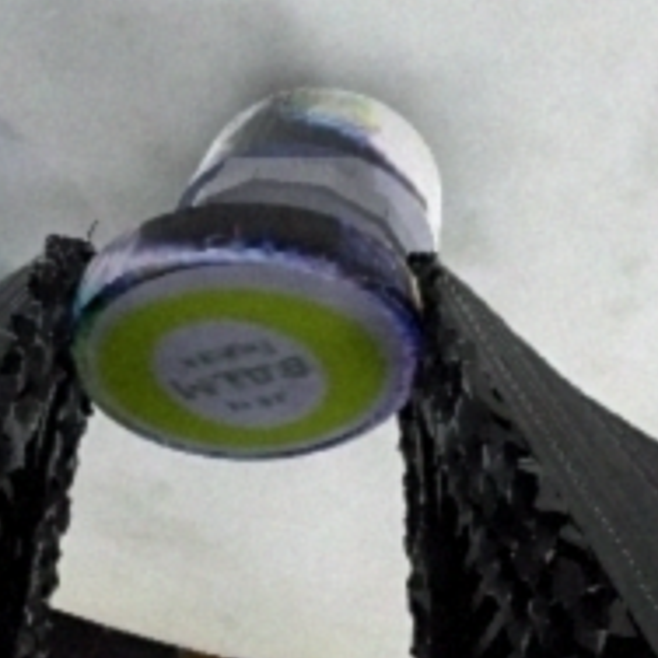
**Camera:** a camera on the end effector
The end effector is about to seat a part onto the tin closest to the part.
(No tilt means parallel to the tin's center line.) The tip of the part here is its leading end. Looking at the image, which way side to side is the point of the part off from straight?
Left
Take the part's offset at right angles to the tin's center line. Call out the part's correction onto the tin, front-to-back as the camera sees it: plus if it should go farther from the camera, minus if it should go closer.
+5.8 mm
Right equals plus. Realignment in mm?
3.5 mm
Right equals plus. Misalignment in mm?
-3.5 mm
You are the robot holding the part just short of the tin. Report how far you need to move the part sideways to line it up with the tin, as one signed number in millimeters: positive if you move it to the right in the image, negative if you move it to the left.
+3.5 mm
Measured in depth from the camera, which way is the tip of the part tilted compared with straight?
Toward the camera
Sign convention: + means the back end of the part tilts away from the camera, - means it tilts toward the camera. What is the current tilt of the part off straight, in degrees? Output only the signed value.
+4
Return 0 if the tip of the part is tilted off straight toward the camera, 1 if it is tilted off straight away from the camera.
0
